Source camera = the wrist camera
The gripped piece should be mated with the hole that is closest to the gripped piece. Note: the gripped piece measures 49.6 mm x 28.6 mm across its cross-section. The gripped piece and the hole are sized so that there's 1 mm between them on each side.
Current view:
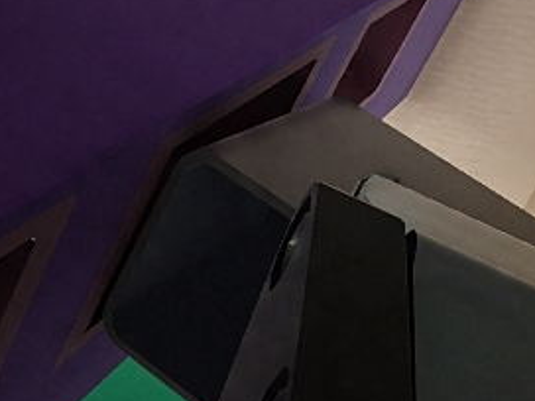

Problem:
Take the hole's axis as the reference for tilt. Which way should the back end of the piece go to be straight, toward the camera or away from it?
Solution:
Away from the camera, by 4°.
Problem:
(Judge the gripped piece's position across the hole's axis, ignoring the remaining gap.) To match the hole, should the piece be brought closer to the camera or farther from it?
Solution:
Farther
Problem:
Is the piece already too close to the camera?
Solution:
Yes
